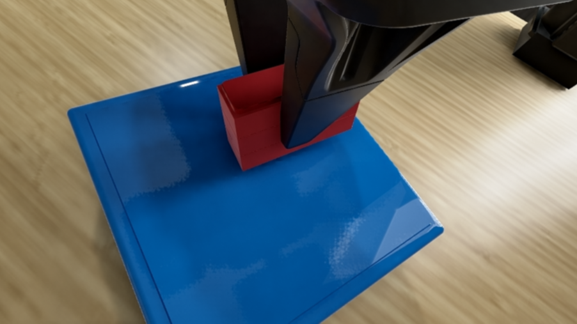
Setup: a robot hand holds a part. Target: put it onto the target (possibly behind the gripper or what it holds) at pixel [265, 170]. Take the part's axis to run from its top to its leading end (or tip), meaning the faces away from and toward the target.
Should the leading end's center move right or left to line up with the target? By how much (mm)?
4.3 mm left

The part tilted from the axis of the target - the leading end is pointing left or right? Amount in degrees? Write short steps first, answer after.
Leading end at (291, 134)
10 mm back along its center line: (292, 118)
If it were straight, that would be at (297, 120)
The difference has a component of 5.5 px left
At about 2.65 px/mm, that's 5.5 / 2.65 = 2.1 mm
Its top leans asin(2.1 / 10) = 12° that way, so its leading end points right
Answer: 12° right

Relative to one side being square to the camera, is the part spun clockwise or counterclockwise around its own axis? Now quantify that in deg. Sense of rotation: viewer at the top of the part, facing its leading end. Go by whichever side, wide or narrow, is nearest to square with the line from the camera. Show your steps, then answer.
Across its leading end, its midline runs from (235, 155) to (341, 116)
Square to the camera, that would run from (232, 130) to (350, 138)
So it's rolled about 30° counterclockwise
Answer: 30° counterclockwise

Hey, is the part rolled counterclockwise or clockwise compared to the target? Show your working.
Across its leading end, its midline runs from (235, 155) to (341, 116)
Matched to the target, that would run from (237, 159) to (338, 112)
So it's rolled about 5° clockwise
Answer: Clockwise

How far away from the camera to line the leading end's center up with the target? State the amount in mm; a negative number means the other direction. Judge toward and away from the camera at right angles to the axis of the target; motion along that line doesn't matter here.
-16.5

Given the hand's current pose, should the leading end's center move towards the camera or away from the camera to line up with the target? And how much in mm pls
16.5 mm towards
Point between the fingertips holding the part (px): (282, 121)
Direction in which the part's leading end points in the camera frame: [-0.04, 0.61, 0.79]
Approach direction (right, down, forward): [-0.23, 0.51, 0.83]
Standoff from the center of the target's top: 5.3 mm
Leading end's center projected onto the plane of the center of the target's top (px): (288, 141)
